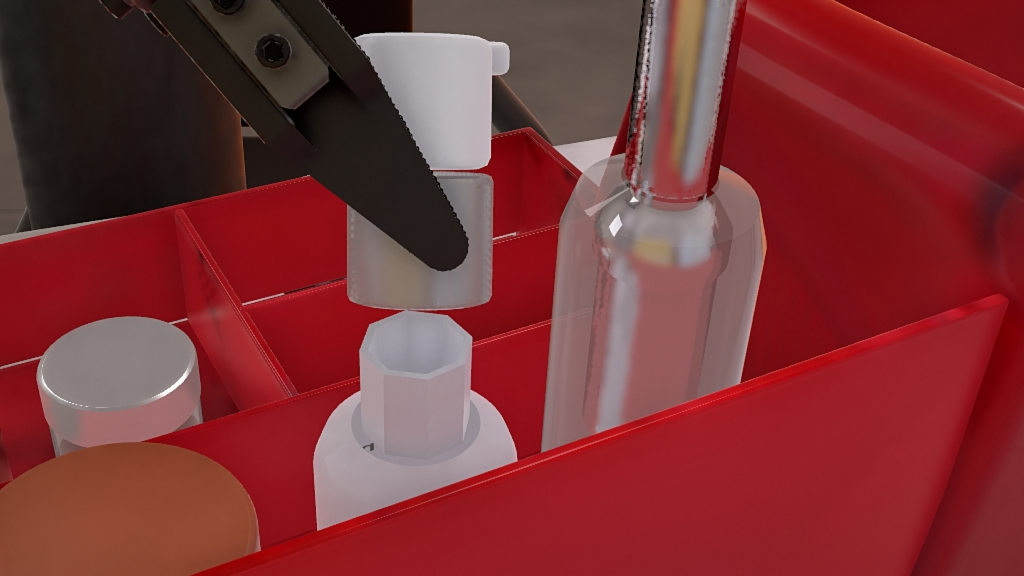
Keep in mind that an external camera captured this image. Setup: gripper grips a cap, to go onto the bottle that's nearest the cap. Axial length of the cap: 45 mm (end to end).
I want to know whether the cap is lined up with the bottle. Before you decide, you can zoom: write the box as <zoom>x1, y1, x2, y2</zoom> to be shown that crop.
<zoom>150, 0, 720, 570</zoom>
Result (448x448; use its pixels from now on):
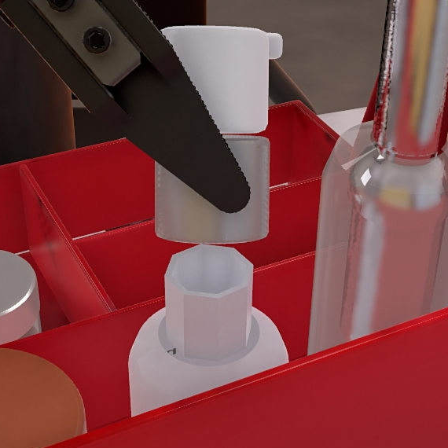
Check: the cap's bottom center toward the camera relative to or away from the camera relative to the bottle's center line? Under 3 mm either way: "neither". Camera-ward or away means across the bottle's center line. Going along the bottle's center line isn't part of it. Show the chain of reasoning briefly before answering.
Bottom at (212,236), bottle at (209,270)
Gap along the axis ≈ 9.3 mm
Pushed straight on, it lands at (211,269)
Its miss has a component of 0.7 px away from the camera
Scale that way ≈ 2.72 px/mm
Offset = 0.7 / 2.72 = 0.3 mm
Final answer: neither
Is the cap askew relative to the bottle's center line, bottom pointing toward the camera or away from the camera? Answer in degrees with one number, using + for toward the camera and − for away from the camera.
+28
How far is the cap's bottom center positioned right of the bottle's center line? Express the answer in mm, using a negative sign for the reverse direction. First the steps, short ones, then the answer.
Bottom at (212,236), bottle at (209,270)
Gap along the axis ≈ 9.3 mm
Pushed straight on, it lands at (211,269)
Its miss has a component of 2.4 px right
Scale that way ≈ 4.44 px/mm
Offset = 2.4 / 4.44 = 0.5 mm
Final answer: +0.5
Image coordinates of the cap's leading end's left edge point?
(154,236)
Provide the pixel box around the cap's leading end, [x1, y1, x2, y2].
[155, 228, 268, 244]
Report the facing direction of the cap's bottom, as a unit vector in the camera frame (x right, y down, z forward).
[-0.02, 0.99, 0.13]
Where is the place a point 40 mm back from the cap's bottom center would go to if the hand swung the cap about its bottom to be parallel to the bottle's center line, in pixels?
(213,72)
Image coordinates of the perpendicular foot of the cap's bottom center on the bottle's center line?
(209,237)
